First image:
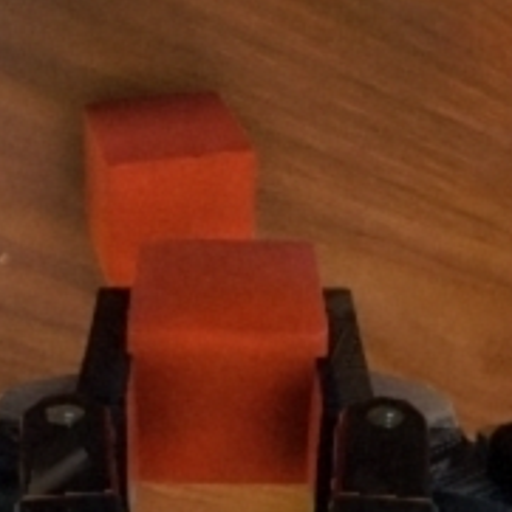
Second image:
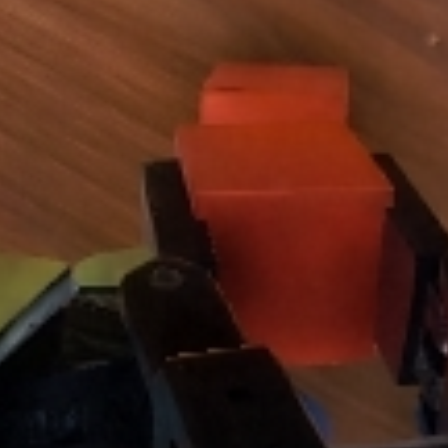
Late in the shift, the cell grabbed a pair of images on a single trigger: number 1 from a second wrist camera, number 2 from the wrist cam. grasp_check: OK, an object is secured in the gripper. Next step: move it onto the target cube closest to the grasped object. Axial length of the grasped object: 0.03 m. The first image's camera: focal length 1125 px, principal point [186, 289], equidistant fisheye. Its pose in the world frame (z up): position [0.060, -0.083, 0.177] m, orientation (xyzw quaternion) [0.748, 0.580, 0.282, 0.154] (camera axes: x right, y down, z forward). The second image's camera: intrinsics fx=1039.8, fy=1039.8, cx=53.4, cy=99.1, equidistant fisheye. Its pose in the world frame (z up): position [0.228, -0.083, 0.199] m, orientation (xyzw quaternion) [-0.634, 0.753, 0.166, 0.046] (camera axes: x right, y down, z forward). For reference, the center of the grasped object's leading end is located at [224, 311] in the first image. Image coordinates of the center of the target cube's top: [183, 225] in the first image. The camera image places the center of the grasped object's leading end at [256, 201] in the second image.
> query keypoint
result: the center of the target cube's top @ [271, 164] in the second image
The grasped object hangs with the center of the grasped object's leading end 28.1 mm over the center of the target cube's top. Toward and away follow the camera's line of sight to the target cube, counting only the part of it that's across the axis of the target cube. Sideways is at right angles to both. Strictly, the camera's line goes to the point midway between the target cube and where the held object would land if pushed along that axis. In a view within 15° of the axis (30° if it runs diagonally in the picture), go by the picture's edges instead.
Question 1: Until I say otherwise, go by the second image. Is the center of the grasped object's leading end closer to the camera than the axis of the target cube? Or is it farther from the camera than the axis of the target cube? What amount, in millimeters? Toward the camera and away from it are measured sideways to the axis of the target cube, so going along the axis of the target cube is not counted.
0.6 mm closer

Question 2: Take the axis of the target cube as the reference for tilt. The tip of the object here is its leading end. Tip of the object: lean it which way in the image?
Right

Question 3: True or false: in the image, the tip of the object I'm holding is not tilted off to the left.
False

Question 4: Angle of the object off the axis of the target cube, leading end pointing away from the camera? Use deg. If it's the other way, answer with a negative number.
-1

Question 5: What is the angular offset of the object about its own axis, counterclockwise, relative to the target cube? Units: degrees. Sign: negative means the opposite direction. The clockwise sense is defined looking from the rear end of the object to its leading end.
0

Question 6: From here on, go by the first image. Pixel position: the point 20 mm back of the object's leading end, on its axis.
[224, 376]

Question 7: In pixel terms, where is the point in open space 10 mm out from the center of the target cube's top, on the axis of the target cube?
[196, 252]

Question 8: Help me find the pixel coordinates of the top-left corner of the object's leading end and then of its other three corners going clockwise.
[138, 236], [314, 239], [303, 381], [140, 378]

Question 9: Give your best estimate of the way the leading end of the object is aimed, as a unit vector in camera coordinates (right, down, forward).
[0.02, -0.49, 0.87]

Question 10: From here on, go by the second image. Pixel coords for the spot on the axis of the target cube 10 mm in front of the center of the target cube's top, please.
[267, 177]

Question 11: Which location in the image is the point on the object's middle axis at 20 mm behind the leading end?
[278, 250]

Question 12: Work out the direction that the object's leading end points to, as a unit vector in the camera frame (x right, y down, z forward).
[0.01, -0.29, 0.96]

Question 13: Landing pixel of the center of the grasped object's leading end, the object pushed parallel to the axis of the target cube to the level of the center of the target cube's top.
[270, 160]

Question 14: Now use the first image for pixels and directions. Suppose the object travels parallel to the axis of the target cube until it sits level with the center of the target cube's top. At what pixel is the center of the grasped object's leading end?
[184, 228]
